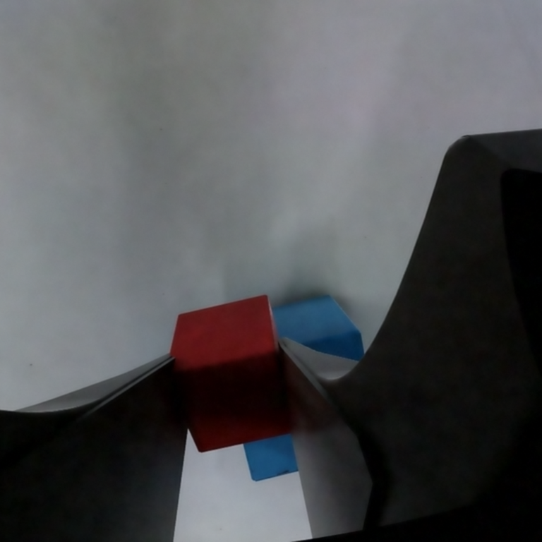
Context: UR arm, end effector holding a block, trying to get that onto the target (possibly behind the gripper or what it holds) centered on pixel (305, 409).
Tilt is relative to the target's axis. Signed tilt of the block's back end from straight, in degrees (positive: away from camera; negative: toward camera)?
+14.9°

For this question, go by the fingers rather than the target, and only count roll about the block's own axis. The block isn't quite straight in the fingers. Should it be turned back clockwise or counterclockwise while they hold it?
It should be turned back clockwise, 8.5 degrees.

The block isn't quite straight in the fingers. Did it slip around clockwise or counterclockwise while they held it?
It slipped around counterclockwise, 8.5 degrees.

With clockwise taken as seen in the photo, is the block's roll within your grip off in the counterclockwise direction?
Yes

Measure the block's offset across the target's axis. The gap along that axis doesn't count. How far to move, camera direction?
33 mm away from the camera.

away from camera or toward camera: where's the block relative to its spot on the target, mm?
toward camera, 33 mm

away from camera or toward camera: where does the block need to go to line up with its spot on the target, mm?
away from camera, 33 mm

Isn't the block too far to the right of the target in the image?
No

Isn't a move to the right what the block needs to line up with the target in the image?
Yes

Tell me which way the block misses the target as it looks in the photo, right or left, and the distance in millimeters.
Left, 19 millimeters

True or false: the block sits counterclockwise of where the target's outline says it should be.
True.

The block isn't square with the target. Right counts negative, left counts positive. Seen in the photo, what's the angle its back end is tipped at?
2.9°
